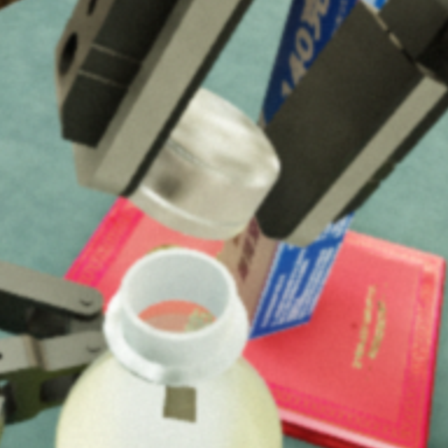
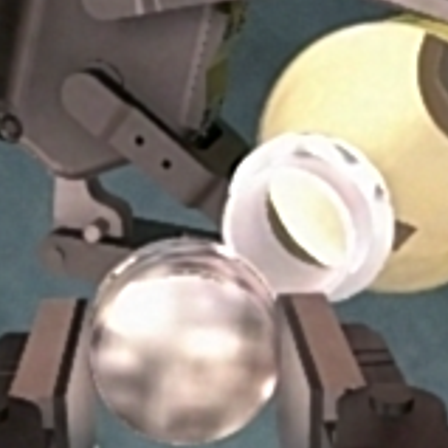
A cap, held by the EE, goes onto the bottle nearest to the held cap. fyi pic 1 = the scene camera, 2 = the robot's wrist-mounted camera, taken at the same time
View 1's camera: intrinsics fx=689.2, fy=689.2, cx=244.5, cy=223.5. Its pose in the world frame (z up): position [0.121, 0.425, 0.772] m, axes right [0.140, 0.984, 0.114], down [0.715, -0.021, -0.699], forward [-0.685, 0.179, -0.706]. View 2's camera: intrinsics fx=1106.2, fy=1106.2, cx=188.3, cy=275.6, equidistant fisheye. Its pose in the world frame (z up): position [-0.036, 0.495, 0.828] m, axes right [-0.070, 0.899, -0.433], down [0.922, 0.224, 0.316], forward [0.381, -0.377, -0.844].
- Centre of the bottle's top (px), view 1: (179, 290)
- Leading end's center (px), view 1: (176, 181)
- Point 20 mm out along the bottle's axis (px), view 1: (183, 224)
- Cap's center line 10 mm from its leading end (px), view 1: (205, 137)
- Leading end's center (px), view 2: (184, 328)
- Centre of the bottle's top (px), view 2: (286, 236)
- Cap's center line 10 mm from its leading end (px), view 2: (184, 353)
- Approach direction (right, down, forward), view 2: [0.43, -0.32, 0.84]
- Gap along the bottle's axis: 35.1 mm
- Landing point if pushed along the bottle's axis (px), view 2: (271, 257)
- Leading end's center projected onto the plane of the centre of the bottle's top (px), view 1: (169, 307)

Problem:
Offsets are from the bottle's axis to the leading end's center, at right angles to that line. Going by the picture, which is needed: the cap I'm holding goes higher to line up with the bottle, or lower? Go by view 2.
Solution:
higher

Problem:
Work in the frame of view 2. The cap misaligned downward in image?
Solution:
Yes

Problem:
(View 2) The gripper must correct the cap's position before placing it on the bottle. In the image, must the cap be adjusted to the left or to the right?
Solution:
To the right

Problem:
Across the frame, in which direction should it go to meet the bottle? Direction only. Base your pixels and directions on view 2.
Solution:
right
